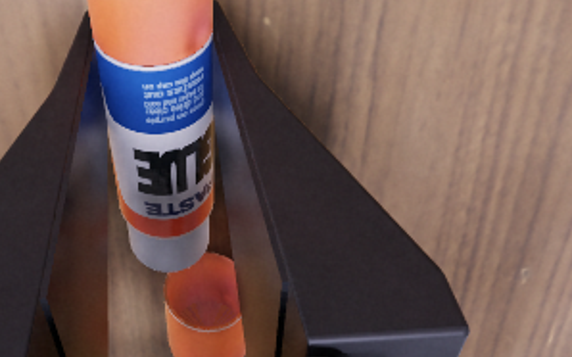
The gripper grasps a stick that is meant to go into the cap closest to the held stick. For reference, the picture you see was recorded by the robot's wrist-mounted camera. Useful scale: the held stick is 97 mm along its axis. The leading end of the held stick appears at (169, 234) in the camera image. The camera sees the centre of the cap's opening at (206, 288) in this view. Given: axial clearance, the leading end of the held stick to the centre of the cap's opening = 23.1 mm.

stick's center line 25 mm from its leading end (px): (165, 181)
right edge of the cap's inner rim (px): (246, 286)
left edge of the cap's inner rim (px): (166, 289)
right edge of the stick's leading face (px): (209, 232)
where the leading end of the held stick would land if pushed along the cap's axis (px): (173, 284)
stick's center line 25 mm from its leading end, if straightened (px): (164, 172)
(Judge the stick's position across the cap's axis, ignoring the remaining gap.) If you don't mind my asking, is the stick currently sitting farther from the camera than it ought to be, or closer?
farther
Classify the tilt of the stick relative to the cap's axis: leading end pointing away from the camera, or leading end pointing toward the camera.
away
